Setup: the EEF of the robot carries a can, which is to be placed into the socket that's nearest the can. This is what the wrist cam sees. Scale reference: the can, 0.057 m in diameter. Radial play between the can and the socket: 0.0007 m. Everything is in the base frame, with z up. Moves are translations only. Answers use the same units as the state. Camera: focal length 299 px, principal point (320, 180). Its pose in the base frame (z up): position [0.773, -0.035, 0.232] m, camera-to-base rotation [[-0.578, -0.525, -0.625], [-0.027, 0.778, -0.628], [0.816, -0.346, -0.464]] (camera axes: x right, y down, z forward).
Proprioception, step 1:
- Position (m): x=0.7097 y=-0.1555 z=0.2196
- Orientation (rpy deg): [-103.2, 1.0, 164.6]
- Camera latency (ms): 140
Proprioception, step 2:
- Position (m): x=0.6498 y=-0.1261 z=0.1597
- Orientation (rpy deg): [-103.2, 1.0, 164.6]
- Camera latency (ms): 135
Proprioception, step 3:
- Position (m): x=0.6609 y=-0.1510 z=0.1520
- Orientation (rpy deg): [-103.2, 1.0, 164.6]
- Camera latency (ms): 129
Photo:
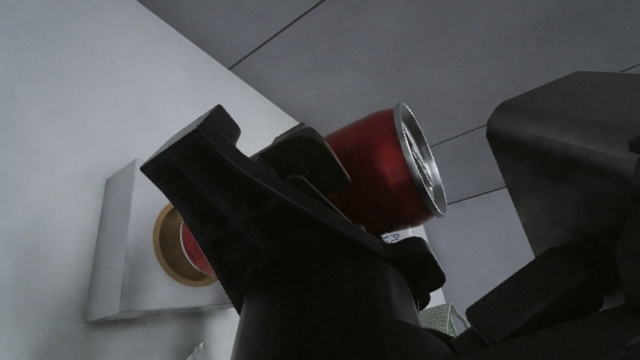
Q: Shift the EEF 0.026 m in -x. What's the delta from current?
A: x=-0.0260 y=0.0000 z=0.0000
